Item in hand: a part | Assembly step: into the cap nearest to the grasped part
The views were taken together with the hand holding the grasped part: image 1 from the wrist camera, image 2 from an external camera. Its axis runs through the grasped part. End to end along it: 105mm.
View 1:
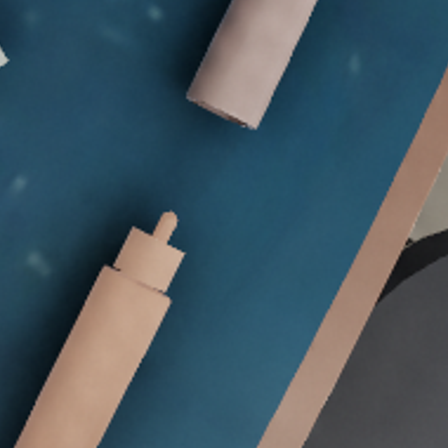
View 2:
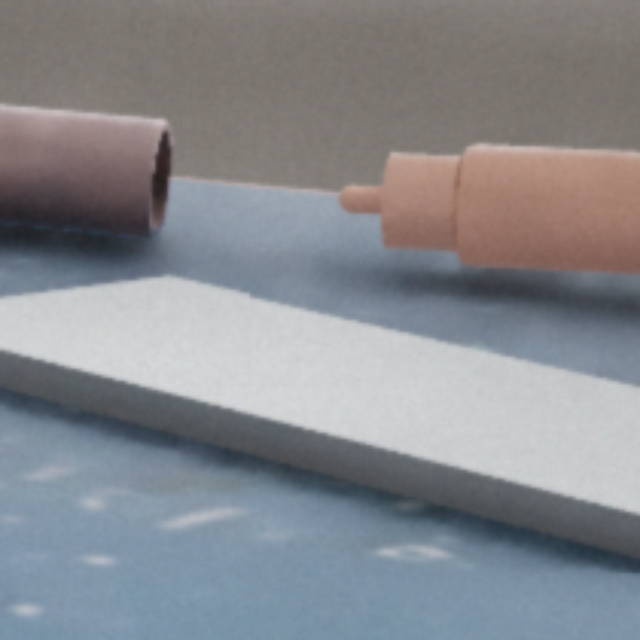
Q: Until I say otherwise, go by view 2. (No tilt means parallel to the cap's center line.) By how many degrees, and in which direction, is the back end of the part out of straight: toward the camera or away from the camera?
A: 4°, toward the camera

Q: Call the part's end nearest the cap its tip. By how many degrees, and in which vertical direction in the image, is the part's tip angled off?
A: 3° down
